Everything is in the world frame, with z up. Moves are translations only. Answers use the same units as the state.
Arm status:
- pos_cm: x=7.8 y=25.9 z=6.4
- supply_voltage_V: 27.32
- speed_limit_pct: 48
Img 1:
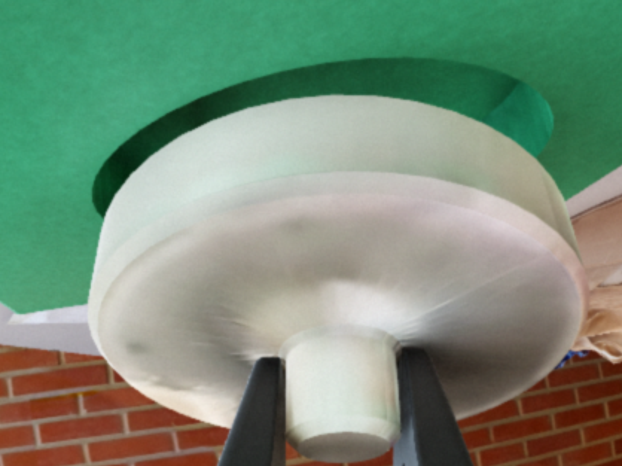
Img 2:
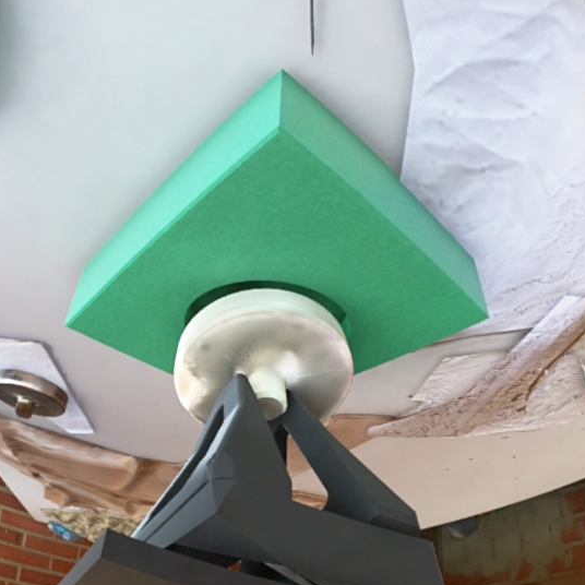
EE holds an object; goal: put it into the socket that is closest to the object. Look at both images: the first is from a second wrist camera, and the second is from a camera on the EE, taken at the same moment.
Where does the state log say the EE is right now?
x=7.8 y=25.9 z=6.4
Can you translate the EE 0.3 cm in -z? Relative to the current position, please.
x=0.0 y=0.0 z=-0.3
